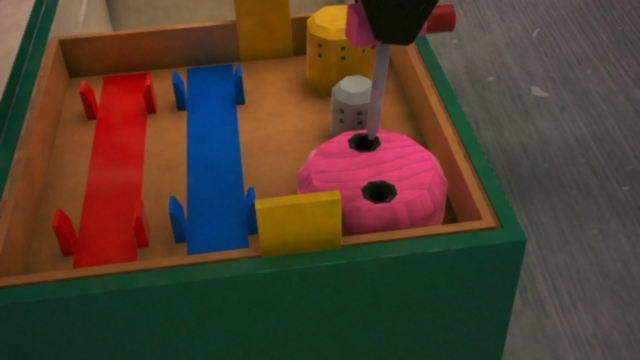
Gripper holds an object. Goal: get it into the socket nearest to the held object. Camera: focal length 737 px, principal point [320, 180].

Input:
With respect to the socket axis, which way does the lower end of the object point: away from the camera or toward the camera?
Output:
Away

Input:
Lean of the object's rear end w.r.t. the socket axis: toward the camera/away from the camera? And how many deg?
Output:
3 deg toward

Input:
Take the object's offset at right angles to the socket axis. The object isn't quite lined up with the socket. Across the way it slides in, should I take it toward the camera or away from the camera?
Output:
toward

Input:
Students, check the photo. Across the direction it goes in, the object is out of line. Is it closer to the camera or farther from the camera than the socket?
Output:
Farther

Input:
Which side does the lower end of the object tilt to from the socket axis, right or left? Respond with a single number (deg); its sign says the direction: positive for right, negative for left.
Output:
-5

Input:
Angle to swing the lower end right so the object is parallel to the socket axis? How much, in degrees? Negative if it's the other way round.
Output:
5
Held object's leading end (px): [371, 138]
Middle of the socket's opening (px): [364, 142]
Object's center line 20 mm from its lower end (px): [378, 87]
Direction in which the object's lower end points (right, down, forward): [-0.05, 0.72, 0.69]
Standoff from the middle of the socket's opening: 0.9 mm
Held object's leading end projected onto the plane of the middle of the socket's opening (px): [371, 140]
